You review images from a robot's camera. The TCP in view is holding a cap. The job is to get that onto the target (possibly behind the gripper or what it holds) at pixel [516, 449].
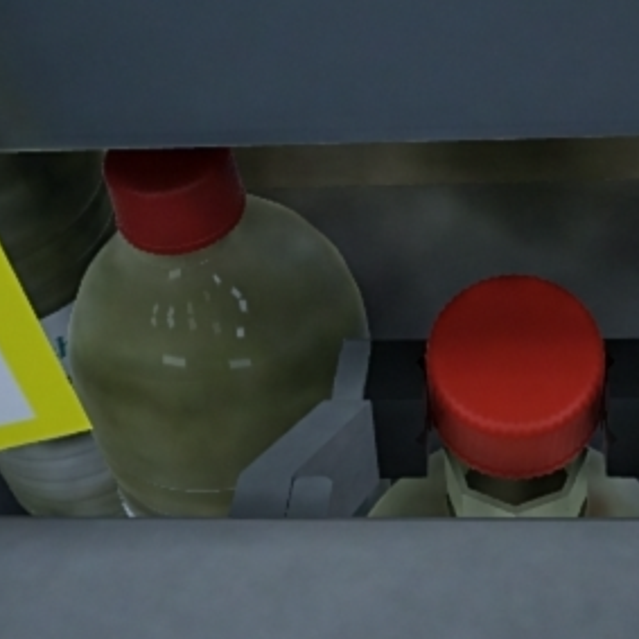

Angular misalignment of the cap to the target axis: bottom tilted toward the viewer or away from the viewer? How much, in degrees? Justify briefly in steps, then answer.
Bottom at x=515, y=394
10 mm back along its center line: x=515, y=371
If it were straight, that would be at x=514, y=359
The difference has a component of 10.8 px toward the viewer
At about 4.77 px/mm, that's 10.8 / 4.77 = 2.3 mm
Its tail end leans asin(2.3 / 10) = 13° that way, so its bottom points away from the viewer
Answer: away, 13°

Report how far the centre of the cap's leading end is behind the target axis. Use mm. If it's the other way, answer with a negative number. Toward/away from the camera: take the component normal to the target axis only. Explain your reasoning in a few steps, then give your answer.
Bottom at x=515, y=394, target at x=516, y=449
Gap along the axis ≈ 6.8 mm
Pushed straight on, it lands at x=515, y=416
Its miss has a component of 32.1 px away from the viewer
Scale that way ≈ 4.77 px/mm
Offset = 32.1 / 4.77 = 6.7 mm
Answer: +6.7
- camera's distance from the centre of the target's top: 19.8 cm
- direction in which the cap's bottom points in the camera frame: [0.05, 0.54, 0.84]
